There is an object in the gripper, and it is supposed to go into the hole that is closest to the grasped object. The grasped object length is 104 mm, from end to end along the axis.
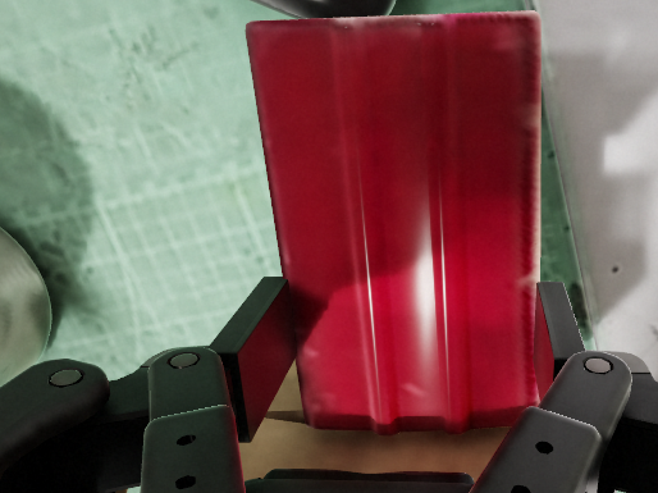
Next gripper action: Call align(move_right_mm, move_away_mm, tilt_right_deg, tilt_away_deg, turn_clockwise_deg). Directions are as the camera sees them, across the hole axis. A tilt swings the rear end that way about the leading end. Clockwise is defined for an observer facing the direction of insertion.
align(-13.7, 12.3, -1, 0, 0)
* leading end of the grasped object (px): (421, 430)
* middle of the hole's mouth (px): (368, 416)
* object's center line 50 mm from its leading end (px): (408, 255)
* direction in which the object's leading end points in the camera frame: [0.04, 0.94, 0.35]
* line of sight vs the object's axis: 52.4 degrees
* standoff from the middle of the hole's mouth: 0.20 cm
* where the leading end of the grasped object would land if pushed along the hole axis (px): (422, 437)
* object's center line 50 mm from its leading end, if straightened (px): (405, 256)
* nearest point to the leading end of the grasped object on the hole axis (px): (367, 410)
